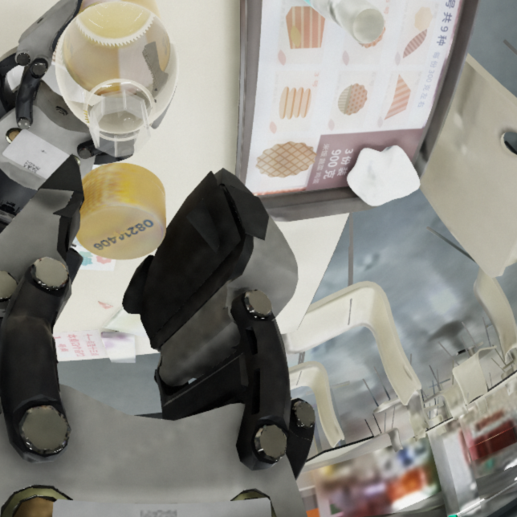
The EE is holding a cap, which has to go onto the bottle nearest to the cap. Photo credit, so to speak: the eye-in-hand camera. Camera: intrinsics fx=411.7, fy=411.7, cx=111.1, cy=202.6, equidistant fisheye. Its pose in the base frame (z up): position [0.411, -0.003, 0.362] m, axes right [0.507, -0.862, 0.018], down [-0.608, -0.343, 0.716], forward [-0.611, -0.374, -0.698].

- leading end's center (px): (121, 194)
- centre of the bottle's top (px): (120, 133)
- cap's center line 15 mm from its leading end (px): (119, 229)
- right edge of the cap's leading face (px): (165, 194)
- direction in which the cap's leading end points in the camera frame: [0.05, -0.72, 0.69]
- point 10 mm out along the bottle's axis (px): (121, 149)
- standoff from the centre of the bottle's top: 30.5 mm
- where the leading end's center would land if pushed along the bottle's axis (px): (118, 139)
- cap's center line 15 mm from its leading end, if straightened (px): (123, 229)

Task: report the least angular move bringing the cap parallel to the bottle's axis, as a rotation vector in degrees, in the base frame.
[3, 3, 0]

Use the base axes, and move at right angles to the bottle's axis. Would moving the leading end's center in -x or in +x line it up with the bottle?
+x

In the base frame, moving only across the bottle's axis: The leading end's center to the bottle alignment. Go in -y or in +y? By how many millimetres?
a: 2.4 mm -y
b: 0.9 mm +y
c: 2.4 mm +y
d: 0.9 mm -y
b

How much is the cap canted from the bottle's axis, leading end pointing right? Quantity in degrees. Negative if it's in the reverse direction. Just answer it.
4

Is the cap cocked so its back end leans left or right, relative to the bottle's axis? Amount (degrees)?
left, 4°

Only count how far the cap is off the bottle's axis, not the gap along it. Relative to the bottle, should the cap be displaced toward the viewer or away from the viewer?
Toward the viewer

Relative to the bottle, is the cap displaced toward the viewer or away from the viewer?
Away from the viewer

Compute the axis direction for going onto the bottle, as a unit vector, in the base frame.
[0.00, 0.00, -1.00]

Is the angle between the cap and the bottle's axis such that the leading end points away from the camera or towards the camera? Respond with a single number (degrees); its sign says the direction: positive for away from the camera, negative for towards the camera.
-1
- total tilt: 4°
